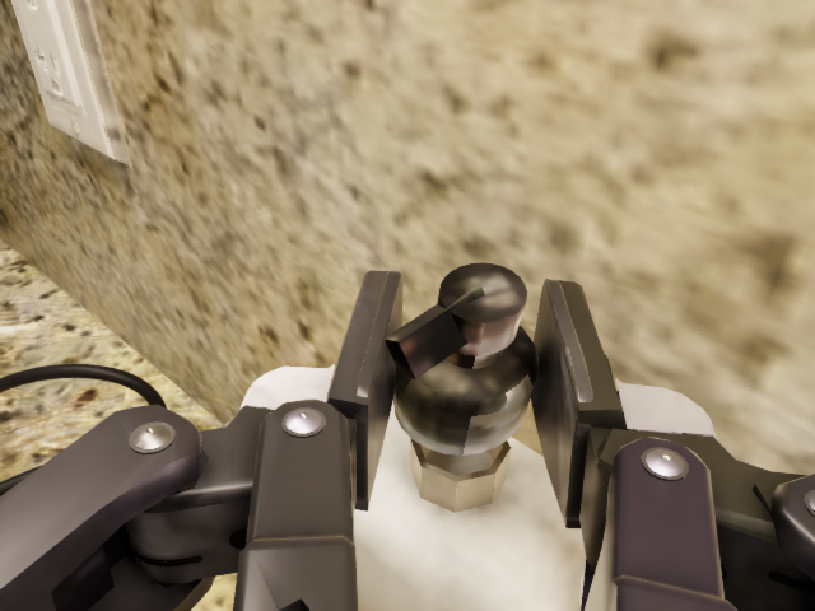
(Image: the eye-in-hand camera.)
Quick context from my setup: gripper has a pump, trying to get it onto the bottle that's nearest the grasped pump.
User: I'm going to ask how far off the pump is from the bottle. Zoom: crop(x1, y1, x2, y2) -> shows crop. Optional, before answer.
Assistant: crop(260, 201, 670, 611)
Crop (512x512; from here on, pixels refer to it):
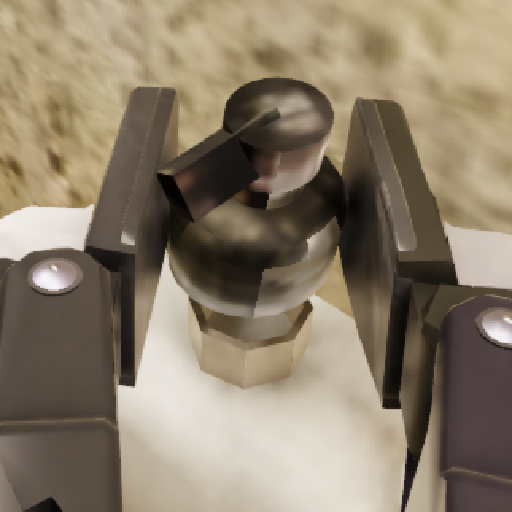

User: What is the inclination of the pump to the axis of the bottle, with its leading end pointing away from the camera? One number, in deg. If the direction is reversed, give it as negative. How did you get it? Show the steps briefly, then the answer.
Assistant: Leading end at (250,250)
30 mm back along its center line: (278,113)
If it were straight, that would be at (258,85)
The difference has a component of 23.4 px nearer to the camera
At about 4.27 px/mm, that's 23.4 / 4.27 = 5.5 mm
Its back end leans asin(5.5 / 30) = 11° that way, so its leading end points further from the camera
Answer: 11

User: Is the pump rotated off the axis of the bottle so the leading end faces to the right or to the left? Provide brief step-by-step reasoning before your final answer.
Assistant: Leading end at (250,250)
30 mm back along its center line: (278,113)
If it were straight, that would be at (258,85)
The difference has a component of 20.9 px to the right
At about 7.71 px/mm, that's 20.9 / 7.71 = 2.7 mm
Its back end leans asin(2.7 / 30) = 5° that way, so its leading end points to the left
Answer: left
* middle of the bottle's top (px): (250,301)
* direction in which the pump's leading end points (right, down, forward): [-0.07, 0.68, 0.73]
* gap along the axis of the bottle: 11.1 mm
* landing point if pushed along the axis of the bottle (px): (247,302)
